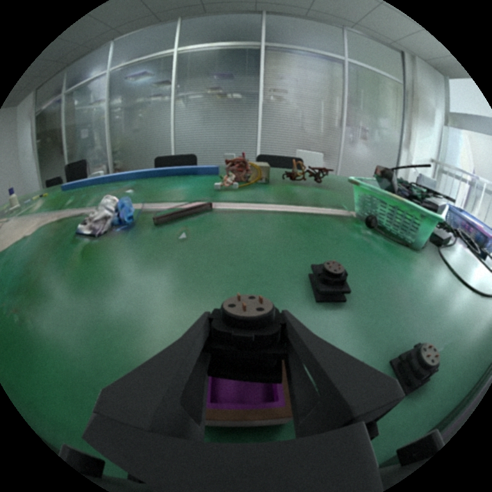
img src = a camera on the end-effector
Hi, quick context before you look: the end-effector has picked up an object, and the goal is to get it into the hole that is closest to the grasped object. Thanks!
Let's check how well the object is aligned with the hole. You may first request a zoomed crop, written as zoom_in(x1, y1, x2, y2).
zoom_in(140, 270, 340, 470)
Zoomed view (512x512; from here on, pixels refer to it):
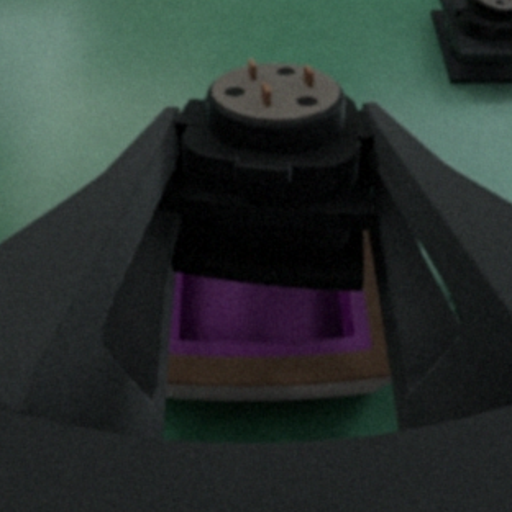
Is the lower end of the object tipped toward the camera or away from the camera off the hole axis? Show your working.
Lower end at [273, 218]
30 mm back along its center line: [275, 111]
If it were straight, that would be at [280, 149]
The difference has a component of 43.3 px away from the camera
At about 3.91 px/mm, that's 43.3 / 3.91 = 11.1 mm
Its top leans asin(11.1 / 30) = 22° that way, so its lower end points toward the camera
=> Toward
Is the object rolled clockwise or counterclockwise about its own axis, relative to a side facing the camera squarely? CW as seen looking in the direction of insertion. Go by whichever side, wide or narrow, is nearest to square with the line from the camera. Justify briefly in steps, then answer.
Across its lower end, its midline runs from [189, 208] to [361, 224]
Square to the camera, that would run from [186, 215] to [360, 217]
So it's rolled about 7° clockwise
=> Clockwise
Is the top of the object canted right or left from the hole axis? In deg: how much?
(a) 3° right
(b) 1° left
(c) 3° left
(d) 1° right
c
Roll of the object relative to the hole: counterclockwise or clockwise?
Clockwise
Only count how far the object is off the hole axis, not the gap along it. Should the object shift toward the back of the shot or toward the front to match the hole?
Toward the front
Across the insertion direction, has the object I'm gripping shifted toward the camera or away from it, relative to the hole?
It has shifted away from the camera.
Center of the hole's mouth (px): [260, 259]
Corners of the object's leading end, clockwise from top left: [211, 160], [360, 171], [362, 292], [160, 270]
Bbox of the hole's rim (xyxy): [170, 184, 355, 339]
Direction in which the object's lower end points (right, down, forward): [-0.01, 0.99, 0.16]
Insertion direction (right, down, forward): [-0.04, 0.86, 0.51]
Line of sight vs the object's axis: 49°
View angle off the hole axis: 22°
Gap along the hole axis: 17.7 mm
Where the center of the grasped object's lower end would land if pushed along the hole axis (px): [271, 247]
